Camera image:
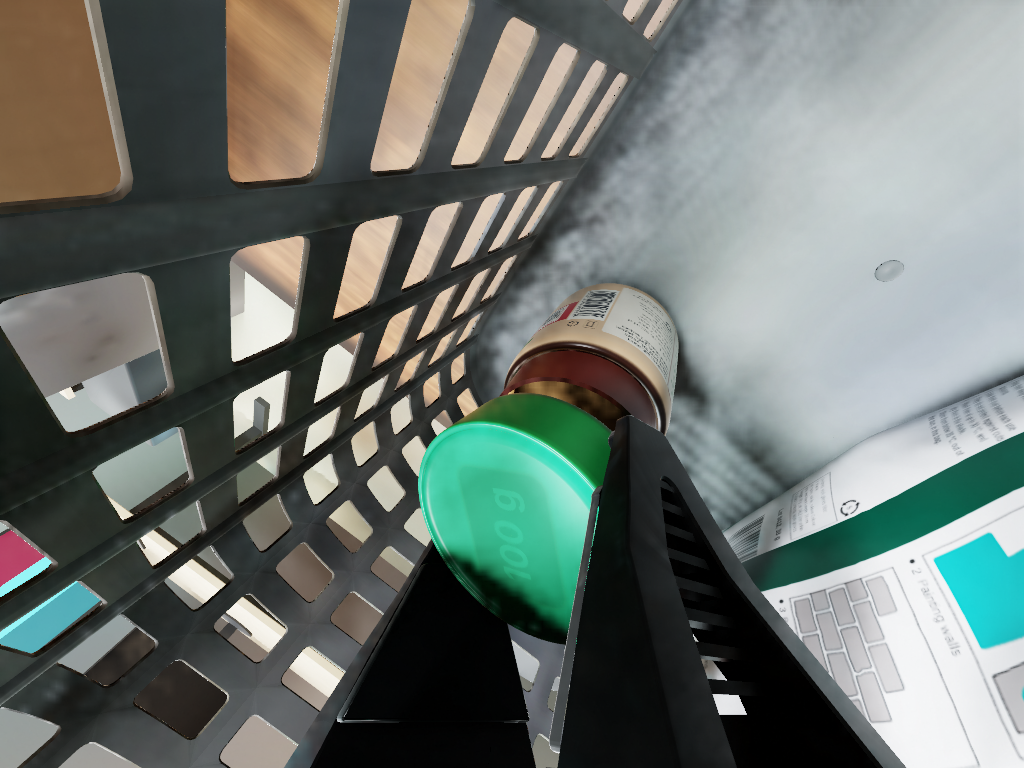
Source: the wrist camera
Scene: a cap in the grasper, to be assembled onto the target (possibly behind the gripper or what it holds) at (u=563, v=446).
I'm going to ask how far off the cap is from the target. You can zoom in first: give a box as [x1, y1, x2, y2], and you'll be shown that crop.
[360, 330, 780, 750]
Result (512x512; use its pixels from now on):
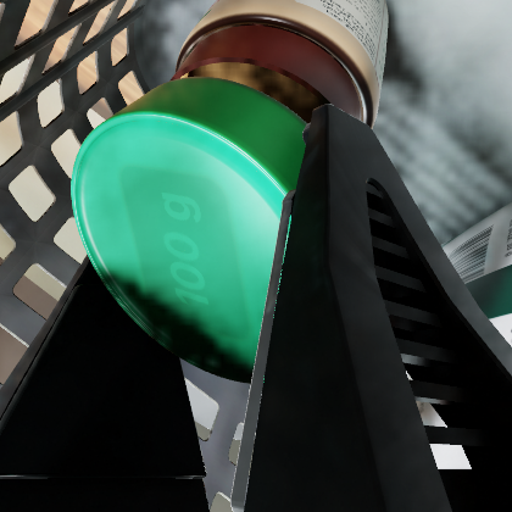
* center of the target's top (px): [248, 141]
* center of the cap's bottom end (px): [224, 203]
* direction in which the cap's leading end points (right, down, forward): [0.53, -0.31, 0.79]
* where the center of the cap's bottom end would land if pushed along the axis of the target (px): [253, 136]

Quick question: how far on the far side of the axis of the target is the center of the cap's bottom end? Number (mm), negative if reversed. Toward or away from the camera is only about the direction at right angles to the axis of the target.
-2.8

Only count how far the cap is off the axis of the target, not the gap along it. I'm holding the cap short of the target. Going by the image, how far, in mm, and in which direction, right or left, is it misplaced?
0.7 mm, right

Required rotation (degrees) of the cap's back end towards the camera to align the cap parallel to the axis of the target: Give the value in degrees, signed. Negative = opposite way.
-10
